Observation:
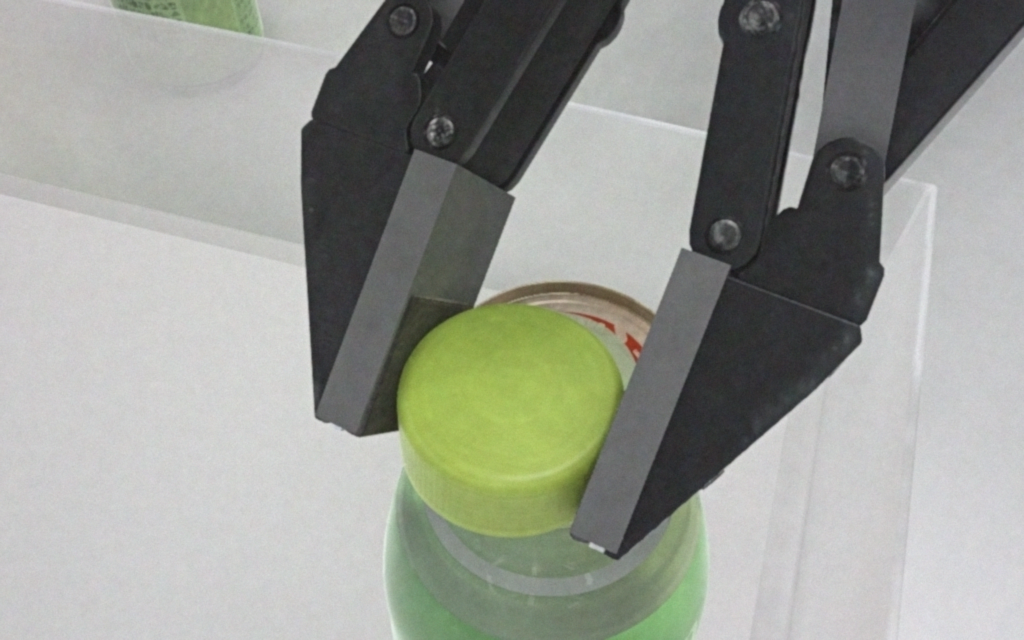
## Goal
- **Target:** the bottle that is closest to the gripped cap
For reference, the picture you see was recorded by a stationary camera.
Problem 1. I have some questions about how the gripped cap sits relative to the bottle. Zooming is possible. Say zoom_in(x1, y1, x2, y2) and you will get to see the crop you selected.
zoom_in(310, 180, 770, 640)
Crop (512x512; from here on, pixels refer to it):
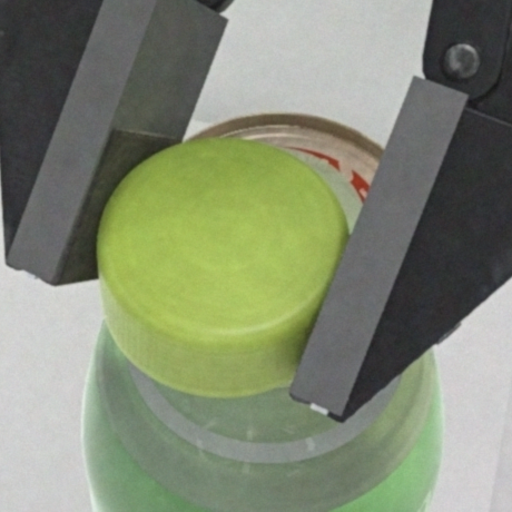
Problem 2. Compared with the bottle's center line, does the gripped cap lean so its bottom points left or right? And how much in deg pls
left, 1°
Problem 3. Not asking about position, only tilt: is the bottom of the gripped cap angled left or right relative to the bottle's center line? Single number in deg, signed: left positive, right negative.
+1
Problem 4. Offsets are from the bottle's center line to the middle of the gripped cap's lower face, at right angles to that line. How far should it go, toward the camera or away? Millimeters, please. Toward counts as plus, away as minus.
-13.3 mm
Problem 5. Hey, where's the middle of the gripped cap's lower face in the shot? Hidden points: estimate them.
(223, 287)
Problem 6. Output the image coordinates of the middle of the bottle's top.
(269, 221)
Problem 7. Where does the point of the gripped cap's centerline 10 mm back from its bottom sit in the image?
(224, 241)
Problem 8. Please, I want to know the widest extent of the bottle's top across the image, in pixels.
193 px
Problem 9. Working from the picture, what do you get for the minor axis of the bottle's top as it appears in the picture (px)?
157 px
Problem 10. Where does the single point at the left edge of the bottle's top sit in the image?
(172, 219)
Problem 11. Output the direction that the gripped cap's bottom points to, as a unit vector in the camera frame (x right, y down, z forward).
[-0.01, 0.62, 0.79]
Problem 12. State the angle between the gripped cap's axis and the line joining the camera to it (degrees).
32°
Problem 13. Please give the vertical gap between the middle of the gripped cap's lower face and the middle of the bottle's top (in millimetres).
4.6 mm
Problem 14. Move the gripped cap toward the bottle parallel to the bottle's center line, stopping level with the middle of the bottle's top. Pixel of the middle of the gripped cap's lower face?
(223, 306)
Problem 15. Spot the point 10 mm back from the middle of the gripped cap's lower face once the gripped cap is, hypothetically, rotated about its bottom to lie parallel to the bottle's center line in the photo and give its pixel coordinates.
(222, 240)
